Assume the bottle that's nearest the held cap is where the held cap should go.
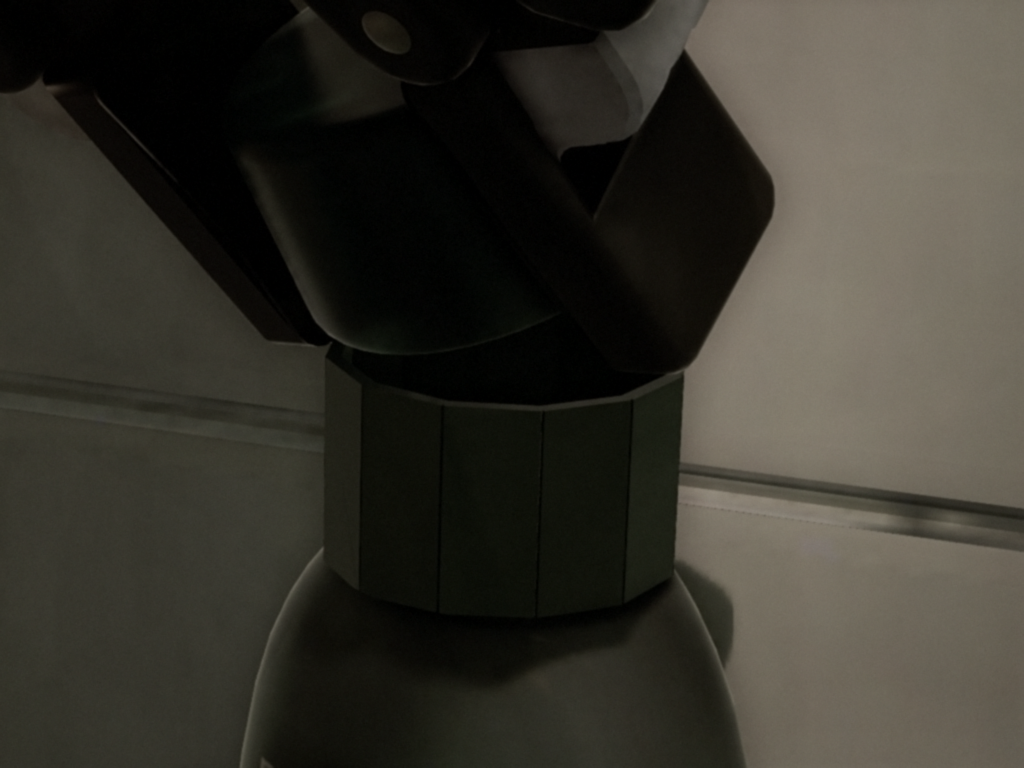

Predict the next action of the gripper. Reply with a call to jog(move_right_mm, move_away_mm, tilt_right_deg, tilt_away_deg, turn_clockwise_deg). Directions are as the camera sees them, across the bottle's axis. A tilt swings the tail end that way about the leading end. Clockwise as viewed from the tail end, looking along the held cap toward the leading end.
jog(0.3, -0.1, 23, 14, 0)
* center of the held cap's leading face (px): (506, 246)
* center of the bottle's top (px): (507, 350)
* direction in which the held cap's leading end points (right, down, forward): [0.38, 0.79, 0.49]
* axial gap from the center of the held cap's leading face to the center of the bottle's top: 9.7 mm
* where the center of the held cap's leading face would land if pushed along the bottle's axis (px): (503, 350)
